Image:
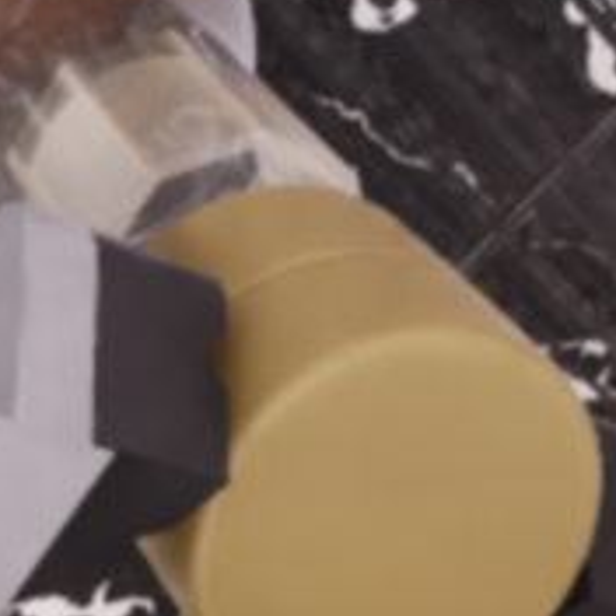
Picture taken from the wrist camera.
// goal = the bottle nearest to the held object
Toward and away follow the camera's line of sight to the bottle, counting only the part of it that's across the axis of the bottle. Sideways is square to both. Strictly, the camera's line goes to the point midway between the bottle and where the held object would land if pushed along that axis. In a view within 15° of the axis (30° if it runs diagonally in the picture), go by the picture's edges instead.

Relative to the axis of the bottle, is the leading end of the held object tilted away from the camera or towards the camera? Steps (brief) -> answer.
Leading end at (265, 367)
20 mm back along its center line: (370, 492)
If it were straight, that would be at (371, 506)
The difference has a component of 10.9 px towards the camera
At about 11.61 px/mm, that's 10.9 / 11.61 = 0.9 mm
Its tail end leans asin(0.9 / 20) = 3° that way, so its leading end points away from the camera
Answer: Away
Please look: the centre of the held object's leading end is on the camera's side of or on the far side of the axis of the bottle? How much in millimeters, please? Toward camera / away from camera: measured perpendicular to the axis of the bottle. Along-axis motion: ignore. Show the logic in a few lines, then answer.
Leading end at (265, 367), bottle at (233, 276)
Gap along the axis ≈ 7.1 mm
Pushed straight on, it lands at (233, 325)
Its miss has a component of 38.8 px away from the camera
Scale that way ≈ 10.89 px/mm
Offset = 38.8 / 10.89 = 3.6 mm
Answer: Far side, 3.6 mm
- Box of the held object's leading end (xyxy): [73, 180, 444, 542]
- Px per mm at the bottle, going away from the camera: 11.0
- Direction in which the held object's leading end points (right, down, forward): [-0.39, -0.36, 0.85]
